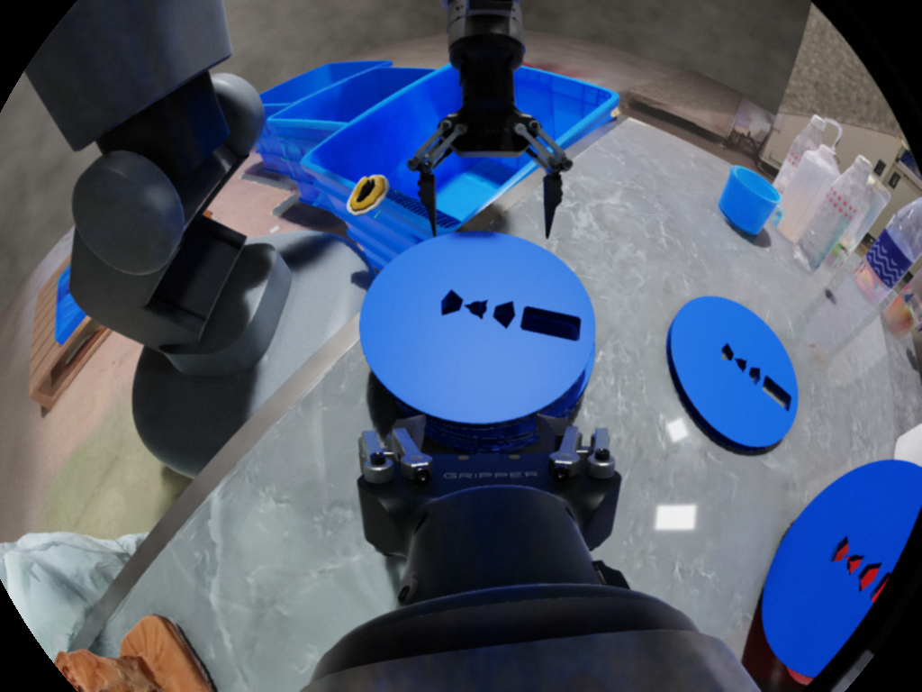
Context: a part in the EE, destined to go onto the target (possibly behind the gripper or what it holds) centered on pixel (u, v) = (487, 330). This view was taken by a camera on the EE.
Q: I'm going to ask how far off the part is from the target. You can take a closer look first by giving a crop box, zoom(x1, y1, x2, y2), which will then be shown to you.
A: zoom(250, 130, 720, 600)
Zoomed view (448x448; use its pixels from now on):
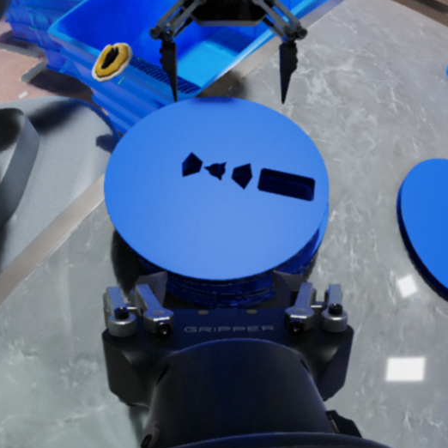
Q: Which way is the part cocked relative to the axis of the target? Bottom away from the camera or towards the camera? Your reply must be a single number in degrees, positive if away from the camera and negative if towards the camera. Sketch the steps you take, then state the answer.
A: If it were straight, the part would be seen about 37° from end-on
It's seen about 37° from end-on
Its tail end leans 37 - 37 = 0°
So: 0
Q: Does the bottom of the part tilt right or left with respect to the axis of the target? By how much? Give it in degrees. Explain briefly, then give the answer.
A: Bottom at (216, 178)
10 mm back along its center line: (216, 171)
If it were straight, that would be at (216, 171)
The difference has a component of 0.1 px right
At about 1.28 px/mm, that's 0.1 / 1.28 = 0.1 mm
Its tail end leans asin(0.1 / 10) = 1° that way, so its bottom points left
So: Left, 1°
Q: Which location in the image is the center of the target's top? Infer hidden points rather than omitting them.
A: (226, 191)
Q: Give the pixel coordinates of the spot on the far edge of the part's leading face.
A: (219, 105)
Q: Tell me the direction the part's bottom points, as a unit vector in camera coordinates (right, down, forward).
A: [0.03, 0.53, 0.85]
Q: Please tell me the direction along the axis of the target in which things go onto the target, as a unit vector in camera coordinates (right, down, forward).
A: [0.03, 0.54, 0.84]
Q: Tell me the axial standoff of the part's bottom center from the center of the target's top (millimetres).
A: 17.1 mm
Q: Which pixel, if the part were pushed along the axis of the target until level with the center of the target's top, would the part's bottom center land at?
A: (216, 191)
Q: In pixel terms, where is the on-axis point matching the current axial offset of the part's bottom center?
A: (226, 179)
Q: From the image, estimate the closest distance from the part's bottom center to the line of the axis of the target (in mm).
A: 8.0 mm
